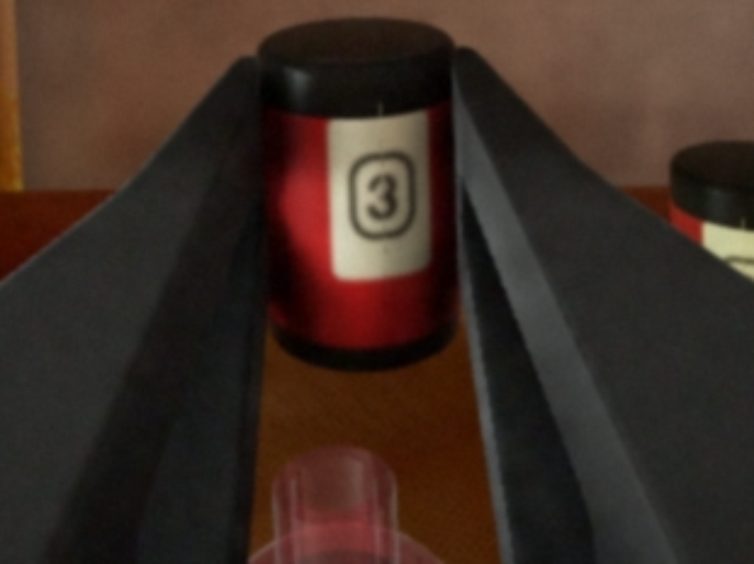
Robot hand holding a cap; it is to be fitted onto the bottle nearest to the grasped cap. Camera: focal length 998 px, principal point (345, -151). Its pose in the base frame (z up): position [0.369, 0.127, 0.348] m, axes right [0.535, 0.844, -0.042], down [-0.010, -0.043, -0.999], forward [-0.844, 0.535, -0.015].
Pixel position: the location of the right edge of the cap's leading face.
(460, 312)
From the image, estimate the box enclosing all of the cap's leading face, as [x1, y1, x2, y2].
[269, 269, 460, 372]
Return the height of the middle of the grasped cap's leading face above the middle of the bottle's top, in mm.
14.4 mm
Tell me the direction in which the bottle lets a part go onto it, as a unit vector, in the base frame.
[0.00, 0.00, -1.00]
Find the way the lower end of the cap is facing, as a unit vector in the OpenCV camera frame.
[0.03, 1.00, 0.06]
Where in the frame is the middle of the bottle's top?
(334, 483)
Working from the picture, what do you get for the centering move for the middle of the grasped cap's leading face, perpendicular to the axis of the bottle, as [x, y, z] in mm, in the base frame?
[3.5, -7.0, 0.0]
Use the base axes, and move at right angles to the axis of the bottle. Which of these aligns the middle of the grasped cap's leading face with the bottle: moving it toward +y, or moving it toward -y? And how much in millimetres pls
-y, 7.0 mm
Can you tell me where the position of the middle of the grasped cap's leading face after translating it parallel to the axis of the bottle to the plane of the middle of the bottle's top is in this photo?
(370, 443)
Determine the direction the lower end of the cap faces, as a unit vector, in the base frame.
[-0.04, 0.02, -1.00]
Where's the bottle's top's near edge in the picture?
(334, 526)
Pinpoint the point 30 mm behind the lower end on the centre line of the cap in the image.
(356, 54)
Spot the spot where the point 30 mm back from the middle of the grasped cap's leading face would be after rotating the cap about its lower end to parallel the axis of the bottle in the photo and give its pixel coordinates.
(353, 51)
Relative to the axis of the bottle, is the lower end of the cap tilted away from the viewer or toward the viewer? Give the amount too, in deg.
away, 3 deg
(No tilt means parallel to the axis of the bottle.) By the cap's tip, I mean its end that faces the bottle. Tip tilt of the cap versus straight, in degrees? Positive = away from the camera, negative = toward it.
+3°
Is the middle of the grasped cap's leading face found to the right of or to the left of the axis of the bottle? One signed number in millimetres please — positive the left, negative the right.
-4.2
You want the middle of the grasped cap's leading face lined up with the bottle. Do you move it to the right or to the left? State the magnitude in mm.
left, 4.2 mm
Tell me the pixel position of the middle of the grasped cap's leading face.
(365, 316)
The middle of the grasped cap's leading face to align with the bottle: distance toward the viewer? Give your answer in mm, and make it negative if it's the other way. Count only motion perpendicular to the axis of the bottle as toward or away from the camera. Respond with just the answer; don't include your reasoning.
6.7
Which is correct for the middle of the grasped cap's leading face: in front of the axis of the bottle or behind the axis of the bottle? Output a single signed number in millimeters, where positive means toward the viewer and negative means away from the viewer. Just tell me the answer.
-6.7
